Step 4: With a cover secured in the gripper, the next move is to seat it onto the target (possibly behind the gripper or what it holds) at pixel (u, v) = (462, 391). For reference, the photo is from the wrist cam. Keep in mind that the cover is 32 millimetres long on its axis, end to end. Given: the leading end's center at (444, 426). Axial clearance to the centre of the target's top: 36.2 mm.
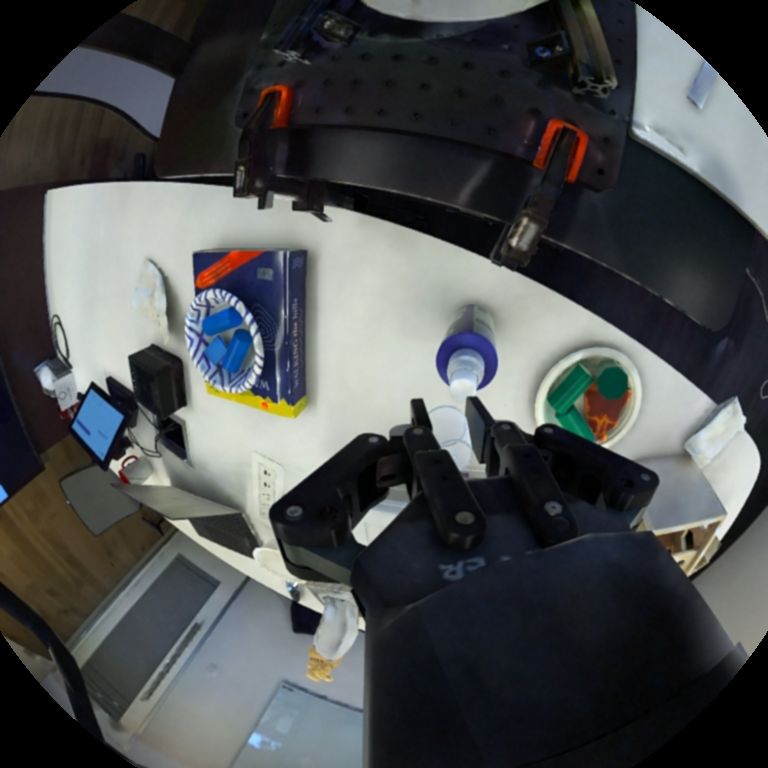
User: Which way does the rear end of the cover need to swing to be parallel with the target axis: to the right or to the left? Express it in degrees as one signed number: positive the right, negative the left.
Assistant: -15
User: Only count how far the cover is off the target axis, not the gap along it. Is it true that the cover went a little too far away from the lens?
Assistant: Yes
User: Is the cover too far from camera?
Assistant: Yes
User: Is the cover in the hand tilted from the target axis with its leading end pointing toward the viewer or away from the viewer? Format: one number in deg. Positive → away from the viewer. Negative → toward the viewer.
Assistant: 7
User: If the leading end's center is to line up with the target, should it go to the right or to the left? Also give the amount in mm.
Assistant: right, 6.2 mm
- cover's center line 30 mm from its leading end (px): (453, 455)
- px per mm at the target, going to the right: 1.5
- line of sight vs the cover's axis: 28 deg
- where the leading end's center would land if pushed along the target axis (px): (451, 397)
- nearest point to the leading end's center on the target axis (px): (457, 420)
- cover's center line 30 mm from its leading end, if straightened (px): (435, 459)
